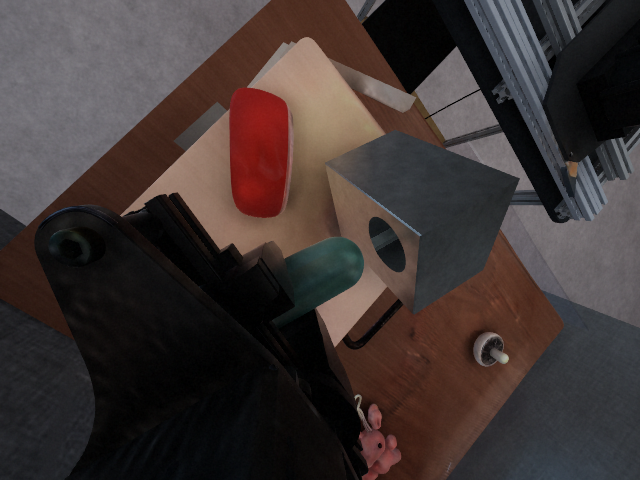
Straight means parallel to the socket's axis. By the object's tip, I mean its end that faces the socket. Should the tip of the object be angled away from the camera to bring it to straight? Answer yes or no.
yes
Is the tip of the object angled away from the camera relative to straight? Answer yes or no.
no
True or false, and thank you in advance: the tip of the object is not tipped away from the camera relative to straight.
True
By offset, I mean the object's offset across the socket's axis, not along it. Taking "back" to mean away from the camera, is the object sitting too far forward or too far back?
too far forward
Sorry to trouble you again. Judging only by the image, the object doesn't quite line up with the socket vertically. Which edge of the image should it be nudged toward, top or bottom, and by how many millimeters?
Bottom, 3.3 mm
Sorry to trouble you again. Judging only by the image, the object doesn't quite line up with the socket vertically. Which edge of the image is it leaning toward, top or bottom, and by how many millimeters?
Top, 3.3 mm
